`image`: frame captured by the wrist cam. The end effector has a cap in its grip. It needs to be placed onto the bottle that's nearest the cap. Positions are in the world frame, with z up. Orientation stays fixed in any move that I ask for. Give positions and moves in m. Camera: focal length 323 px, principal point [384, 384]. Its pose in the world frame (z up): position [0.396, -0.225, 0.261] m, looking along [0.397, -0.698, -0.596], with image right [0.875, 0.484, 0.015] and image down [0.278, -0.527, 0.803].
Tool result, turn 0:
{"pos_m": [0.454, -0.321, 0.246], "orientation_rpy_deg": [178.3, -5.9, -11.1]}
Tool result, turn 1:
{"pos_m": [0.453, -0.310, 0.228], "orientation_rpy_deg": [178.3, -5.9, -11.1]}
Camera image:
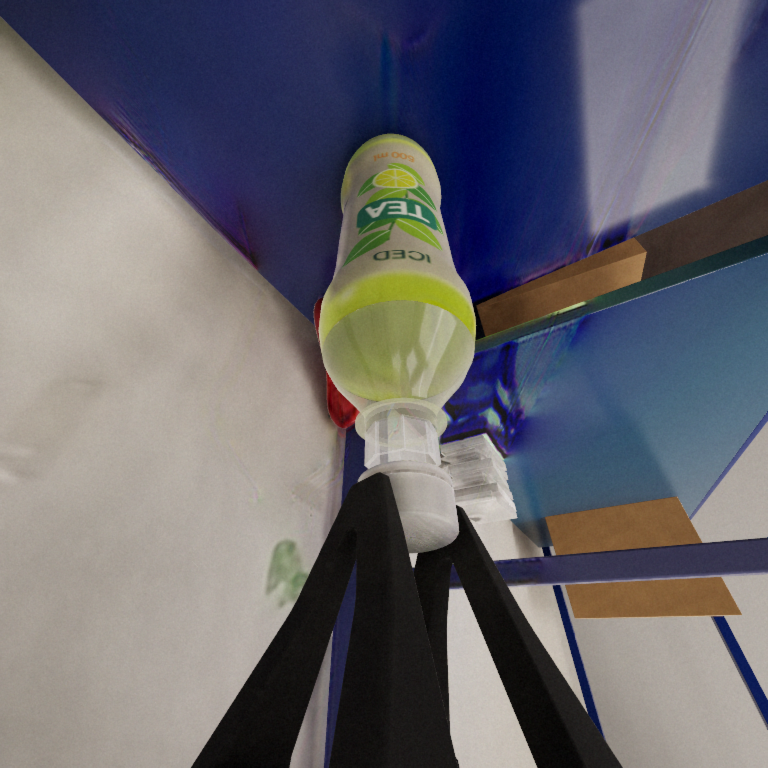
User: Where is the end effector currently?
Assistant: [0.453, -0.310, 0.228]
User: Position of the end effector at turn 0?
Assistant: [0.454, -0.321, 0.246]
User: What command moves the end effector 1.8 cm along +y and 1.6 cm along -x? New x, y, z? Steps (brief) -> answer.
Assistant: Now at [0.453, -0.310, 0.228]
Move by [-0.016, 0.018, 0.000]
x: 0.453 - 0.016 = 0.437
y: -0.310 + 0.018 = -0.292
z: 0.228 + 0.000 = 0.228
So: [0.437, -0.292, 0.228]
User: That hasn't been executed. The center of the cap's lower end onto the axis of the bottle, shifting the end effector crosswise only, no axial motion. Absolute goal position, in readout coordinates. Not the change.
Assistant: [0.450, -0.306, 0.228]
